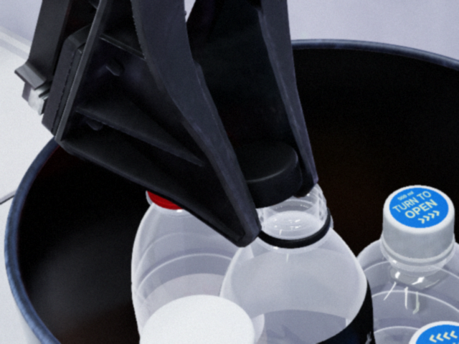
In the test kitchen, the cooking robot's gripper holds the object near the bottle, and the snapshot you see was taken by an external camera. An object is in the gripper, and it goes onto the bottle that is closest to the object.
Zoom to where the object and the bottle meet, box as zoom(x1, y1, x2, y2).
zoom(170, 80, 370, 280)
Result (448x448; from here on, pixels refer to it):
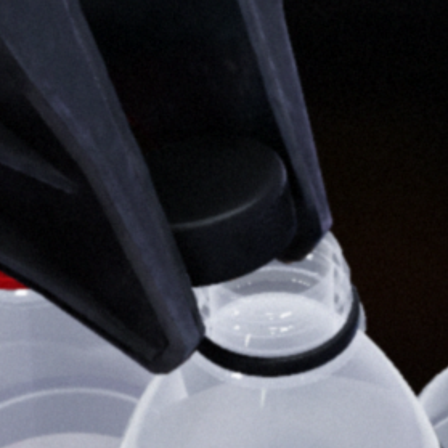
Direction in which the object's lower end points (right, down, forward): [0.21, 0.85, 0.49]
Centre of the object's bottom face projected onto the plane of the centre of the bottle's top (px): (210, 278)
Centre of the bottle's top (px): (269, 256)

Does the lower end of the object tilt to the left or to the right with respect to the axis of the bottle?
Right

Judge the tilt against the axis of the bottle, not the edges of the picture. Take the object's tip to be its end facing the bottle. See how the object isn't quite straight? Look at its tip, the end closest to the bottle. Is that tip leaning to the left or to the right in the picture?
Right
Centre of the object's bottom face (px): (207, 237)

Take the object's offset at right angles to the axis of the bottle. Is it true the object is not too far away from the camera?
Yes
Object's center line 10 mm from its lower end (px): (196, 186)
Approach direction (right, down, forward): [0.07, 0.78, 0.62]

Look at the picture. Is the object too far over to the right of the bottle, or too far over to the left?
left

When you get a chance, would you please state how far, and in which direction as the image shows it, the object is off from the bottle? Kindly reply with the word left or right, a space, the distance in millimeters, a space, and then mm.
left 10 mm

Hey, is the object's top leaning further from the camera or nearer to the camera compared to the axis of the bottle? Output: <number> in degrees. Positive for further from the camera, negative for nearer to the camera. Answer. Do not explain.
8

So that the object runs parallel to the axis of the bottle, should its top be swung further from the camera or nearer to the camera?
Nearer
